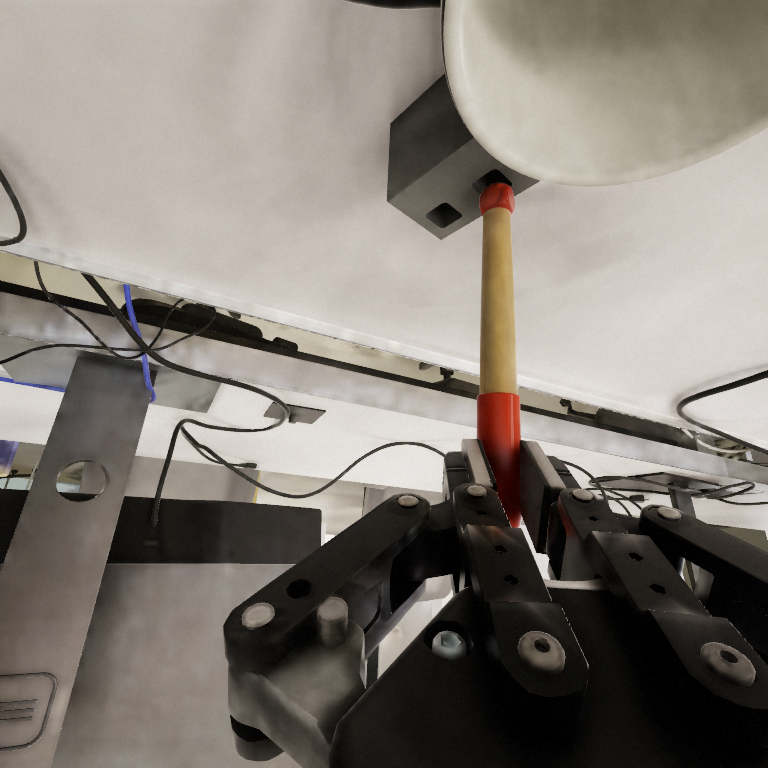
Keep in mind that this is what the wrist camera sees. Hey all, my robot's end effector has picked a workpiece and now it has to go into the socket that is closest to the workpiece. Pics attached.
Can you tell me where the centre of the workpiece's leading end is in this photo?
(497, 188)
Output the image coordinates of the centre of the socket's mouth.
(491, 185)
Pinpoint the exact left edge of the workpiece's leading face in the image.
(482, 190)
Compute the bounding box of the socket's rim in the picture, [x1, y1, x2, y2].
[469, 167, 514, 201]
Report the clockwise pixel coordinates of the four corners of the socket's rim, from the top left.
(469, 185), (496, 167), (514, 185), (487, 201)
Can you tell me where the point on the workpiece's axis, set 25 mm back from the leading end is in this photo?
(497, 244)
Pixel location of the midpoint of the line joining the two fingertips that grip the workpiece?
(495, 466)
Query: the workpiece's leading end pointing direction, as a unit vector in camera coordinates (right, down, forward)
[0.05, -0.98, 0.21]
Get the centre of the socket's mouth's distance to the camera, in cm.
21.0 cm
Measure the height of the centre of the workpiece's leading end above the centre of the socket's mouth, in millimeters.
2.4
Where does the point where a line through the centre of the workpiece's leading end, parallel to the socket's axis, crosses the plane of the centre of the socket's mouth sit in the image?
(496, 184)
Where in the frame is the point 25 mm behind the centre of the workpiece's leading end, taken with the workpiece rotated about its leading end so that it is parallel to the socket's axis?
(500, 238)
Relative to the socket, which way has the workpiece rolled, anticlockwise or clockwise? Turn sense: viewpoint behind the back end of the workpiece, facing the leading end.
clockwise
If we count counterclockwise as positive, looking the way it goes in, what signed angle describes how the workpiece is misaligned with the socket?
-14.5°
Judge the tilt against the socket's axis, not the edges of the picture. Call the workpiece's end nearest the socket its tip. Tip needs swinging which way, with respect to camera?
Away from the camera.
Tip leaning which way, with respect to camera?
Toward the camera.
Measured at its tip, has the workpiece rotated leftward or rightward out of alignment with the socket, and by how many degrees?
Rightward, 2.7°
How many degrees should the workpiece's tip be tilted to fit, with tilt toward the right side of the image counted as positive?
-2.7°
